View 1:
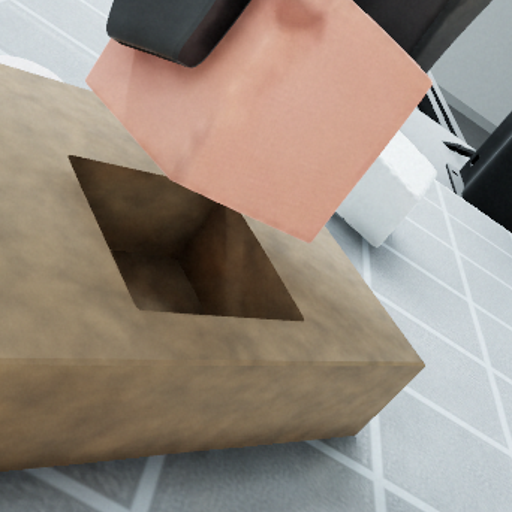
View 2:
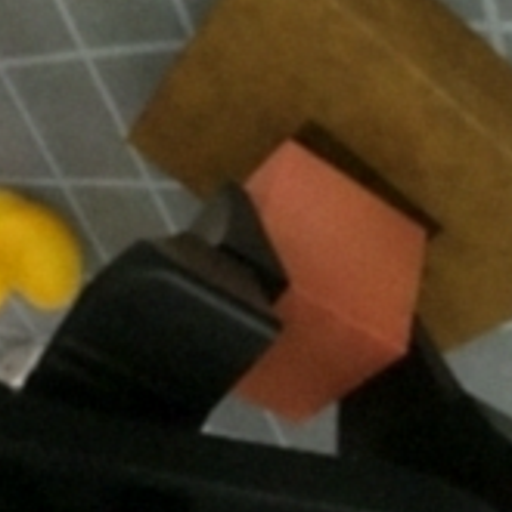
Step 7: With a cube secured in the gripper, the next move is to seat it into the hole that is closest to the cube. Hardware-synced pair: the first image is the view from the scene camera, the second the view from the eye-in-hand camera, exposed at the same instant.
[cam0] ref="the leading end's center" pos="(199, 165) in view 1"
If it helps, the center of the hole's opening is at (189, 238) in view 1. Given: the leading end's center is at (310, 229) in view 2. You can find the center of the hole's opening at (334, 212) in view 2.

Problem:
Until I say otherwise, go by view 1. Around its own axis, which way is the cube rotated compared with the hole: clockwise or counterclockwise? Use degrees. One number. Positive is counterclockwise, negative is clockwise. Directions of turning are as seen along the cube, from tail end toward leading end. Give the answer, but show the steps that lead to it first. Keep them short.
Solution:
Across its leading end, its midline runs from (120, 125) to (263, 197)
Matched to the hole, that would run from (121, 126) to (262, 196)
So it's rolled about 2° clockwise
Answer: -2
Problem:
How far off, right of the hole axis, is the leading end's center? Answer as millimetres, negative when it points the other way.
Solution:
-6.1
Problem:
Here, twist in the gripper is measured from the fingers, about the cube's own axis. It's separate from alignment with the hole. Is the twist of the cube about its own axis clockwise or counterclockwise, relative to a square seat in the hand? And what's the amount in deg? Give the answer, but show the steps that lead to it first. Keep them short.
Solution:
Across its leading end, its midline runs from (120, 125) to (263, 197)
Square in the fingers, that would run from (121, 126) to (262, 196)
So it's rolled about 1° clockwise
Answer: Clockwise, 1°
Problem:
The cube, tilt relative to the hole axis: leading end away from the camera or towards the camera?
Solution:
Towards
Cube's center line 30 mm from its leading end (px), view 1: (300, 20)
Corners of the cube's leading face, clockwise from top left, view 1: (80, 79), (219, 154), (315, 249), (169, 181)
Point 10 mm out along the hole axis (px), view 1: (218, 198)
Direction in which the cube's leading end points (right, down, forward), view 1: [-0.58, 0.79, 0.19]
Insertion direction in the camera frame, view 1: [-0.55, 0.72, 0.42]
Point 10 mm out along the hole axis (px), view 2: (317, 241)
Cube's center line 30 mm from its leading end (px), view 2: (284, 335)
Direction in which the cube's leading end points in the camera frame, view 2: [0.19, -0.71, 0.68]
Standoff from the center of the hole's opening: 12.7 mm
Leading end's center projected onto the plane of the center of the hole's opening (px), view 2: (332, 192)
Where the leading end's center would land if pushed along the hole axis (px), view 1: (163, 217)
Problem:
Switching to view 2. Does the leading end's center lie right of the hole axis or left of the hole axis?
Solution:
Left
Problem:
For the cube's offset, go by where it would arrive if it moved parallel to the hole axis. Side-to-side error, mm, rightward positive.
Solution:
-2.6 mm
